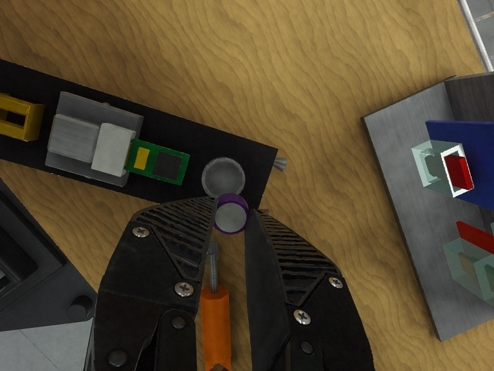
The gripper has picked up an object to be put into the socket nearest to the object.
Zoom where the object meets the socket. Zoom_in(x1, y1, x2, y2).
zoom_in(140, 130, 270, 260)
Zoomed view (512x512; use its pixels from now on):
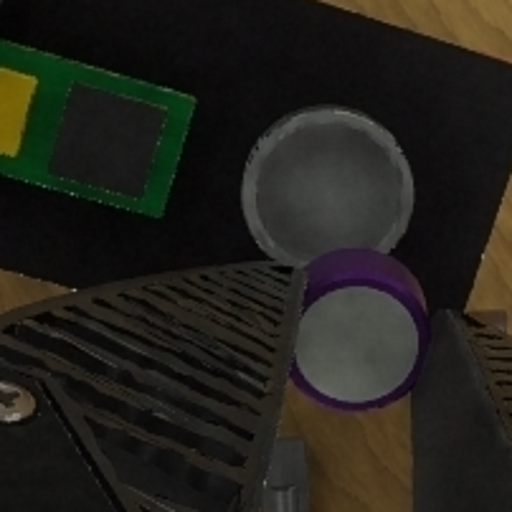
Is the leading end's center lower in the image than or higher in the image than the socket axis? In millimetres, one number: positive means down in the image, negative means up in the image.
12.3
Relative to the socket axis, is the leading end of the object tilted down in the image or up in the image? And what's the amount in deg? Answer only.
Up, 5.0°
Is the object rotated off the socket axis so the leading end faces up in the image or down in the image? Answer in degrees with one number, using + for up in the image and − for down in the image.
5.0
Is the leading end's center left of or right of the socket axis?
Right
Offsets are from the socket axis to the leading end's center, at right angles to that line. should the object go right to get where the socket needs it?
no
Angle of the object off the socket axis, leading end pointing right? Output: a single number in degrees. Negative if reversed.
1.2
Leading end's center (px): [354, 314]
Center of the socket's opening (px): [328, 195]
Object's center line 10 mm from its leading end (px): [356, 345]
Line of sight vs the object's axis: 21.1°
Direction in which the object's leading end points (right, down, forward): [-0.08, -0.29, 0.95]
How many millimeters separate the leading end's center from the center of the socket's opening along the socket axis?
Can't tell exactly from nearly end-on: roughly 12 to 31 mm. A look from the side would settle it.
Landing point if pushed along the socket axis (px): [349, 284]
